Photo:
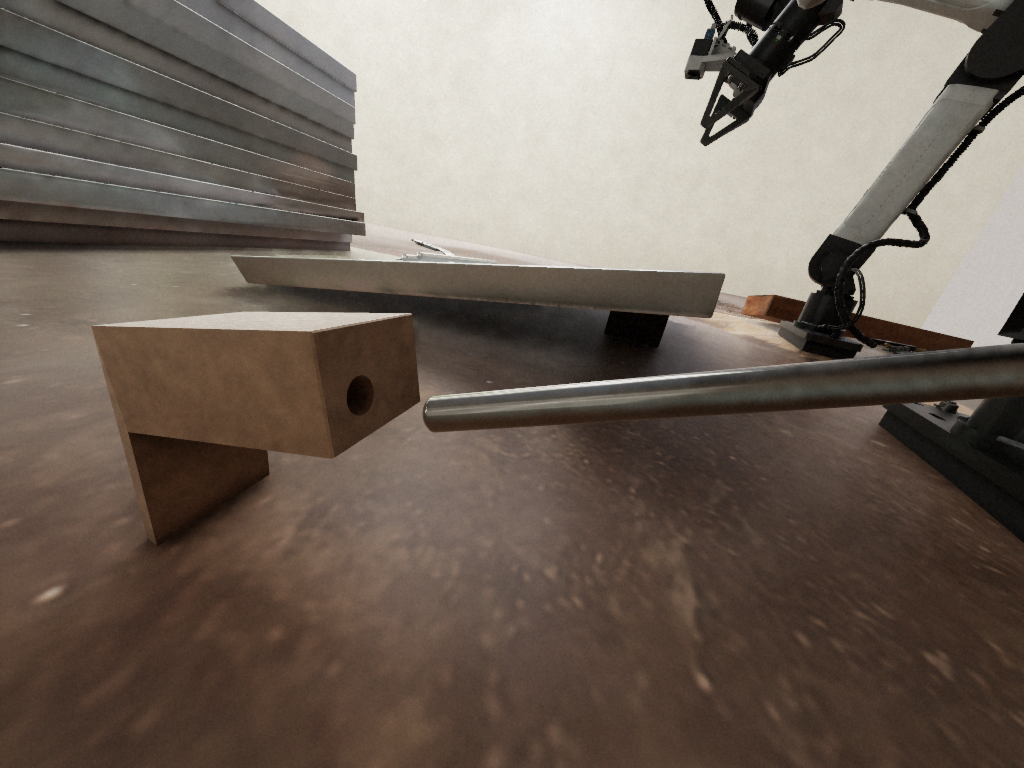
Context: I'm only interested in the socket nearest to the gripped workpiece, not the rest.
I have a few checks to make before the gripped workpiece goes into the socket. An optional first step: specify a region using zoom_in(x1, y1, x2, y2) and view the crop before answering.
zoom_in(270, 280, 540, 550)
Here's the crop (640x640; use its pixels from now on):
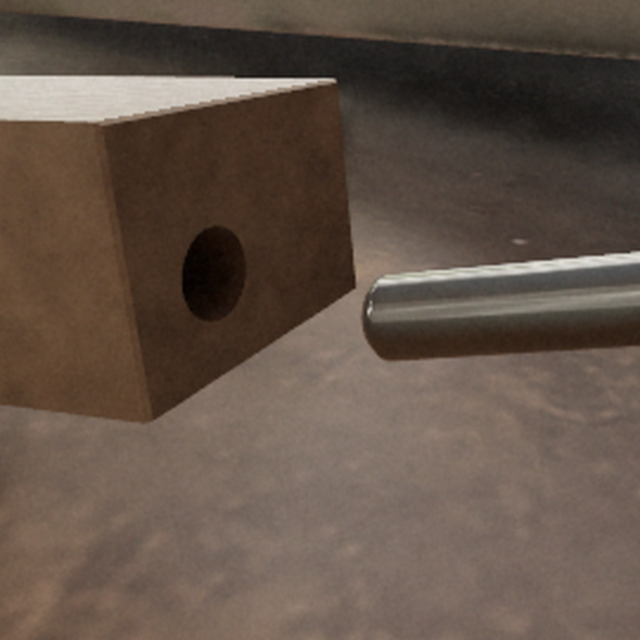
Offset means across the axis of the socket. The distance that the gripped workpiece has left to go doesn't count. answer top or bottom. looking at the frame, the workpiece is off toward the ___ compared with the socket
bottom
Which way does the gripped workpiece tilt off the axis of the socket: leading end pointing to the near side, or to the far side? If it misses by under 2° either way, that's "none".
none
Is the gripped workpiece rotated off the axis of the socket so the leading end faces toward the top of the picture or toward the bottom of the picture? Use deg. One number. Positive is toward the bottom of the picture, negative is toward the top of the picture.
8
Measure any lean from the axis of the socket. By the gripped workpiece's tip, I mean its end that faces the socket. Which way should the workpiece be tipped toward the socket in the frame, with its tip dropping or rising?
rising
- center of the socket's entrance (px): (215, 274)
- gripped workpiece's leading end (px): (377, 319)
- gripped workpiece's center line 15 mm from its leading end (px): (543, 306)
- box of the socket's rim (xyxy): [181, 226, 246, 322]
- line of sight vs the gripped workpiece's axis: 62°
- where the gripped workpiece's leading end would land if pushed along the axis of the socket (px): (212, 304)
